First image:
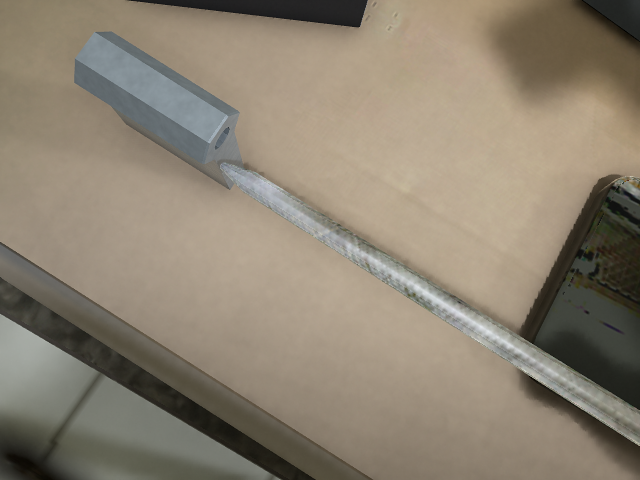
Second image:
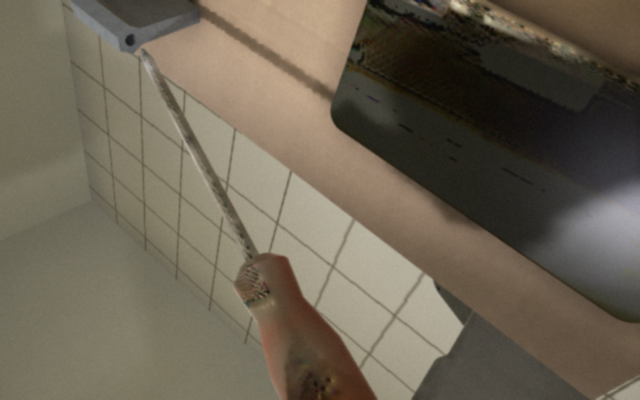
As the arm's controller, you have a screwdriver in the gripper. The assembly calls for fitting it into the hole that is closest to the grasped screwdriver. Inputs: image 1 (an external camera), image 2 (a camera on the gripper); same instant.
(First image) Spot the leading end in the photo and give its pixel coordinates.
[222, 165]
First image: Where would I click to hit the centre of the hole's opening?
[222, 138]
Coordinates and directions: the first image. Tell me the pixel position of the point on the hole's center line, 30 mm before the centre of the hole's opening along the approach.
[329, 206]
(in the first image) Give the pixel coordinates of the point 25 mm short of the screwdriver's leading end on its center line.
[303, 216]
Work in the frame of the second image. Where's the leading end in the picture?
[142, 50]
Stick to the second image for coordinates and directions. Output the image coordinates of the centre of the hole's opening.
[131, 40]
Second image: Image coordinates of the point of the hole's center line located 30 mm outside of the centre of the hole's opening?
[172, 71]
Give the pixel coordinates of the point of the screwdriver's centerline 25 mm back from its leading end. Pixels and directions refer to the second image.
[159, 82]
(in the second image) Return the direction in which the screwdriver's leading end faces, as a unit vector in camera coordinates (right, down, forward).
[-0.50, -0.76, 0.42]
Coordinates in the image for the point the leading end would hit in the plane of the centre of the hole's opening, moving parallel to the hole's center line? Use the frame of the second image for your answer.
[138, 47]
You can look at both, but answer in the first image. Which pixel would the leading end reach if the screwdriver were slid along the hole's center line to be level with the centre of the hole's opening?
[212, 159]
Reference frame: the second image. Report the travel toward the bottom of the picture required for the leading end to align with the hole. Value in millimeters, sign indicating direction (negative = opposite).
-0.4
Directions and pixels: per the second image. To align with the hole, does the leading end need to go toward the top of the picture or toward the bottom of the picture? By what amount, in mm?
0.4 mm up
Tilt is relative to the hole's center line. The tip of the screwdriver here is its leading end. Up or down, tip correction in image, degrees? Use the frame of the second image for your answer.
Down 16°
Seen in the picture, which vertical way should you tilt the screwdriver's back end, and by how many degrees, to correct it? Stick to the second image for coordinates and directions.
Up, 16°
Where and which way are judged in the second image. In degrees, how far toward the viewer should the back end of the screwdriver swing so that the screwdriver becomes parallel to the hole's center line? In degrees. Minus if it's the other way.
-10
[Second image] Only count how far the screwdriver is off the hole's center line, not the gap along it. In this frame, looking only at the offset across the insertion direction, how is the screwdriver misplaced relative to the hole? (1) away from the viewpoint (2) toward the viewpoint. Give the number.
1
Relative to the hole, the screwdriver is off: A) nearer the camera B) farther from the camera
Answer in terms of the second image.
B
